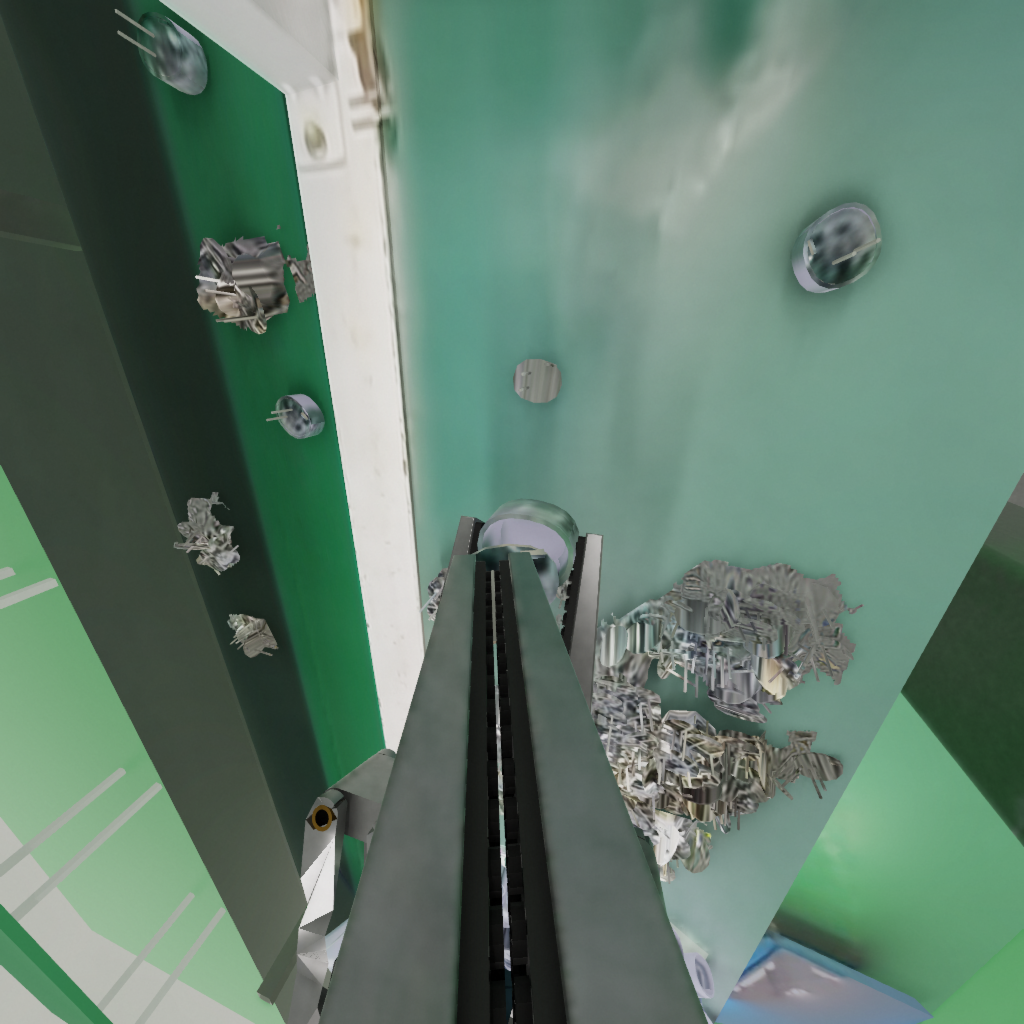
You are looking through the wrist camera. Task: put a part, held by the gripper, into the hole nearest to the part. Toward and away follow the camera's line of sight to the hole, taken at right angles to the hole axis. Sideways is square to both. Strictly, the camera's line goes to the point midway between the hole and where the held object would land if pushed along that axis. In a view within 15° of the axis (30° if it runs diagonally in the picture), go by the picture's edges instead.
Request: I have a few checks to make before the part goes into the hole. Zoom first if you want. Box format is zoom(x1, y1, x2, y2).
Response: zoom(400, 480, 590, 670)
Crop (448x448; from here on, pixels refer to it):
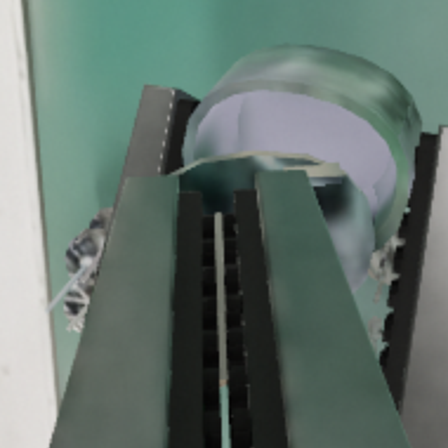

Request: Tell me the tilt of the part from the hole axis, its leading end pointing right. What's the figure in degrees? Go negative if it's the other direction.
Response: -17

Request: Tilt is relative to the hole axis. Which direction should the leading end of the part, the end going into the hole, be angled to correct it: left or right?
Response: right

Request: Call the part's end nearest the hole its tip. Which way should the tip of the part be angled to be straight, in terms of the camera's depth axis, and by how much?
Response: Toward the camera, 10°

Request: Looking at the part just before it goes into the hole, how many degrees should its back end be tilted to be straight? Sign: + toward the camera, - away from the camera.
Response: -10°

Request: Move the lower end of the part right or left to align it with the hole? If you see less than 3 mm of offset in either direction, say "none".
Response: none
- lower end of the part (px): (255, 240)
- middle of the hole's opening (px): (291, 174)
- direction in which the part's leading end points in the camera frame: [-0.07, -0.35, 0.94]
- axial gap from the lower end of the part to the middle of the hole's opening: 14.6 mm
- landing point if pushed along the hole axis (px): (291, 173)
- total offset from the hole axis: 0.1 mm
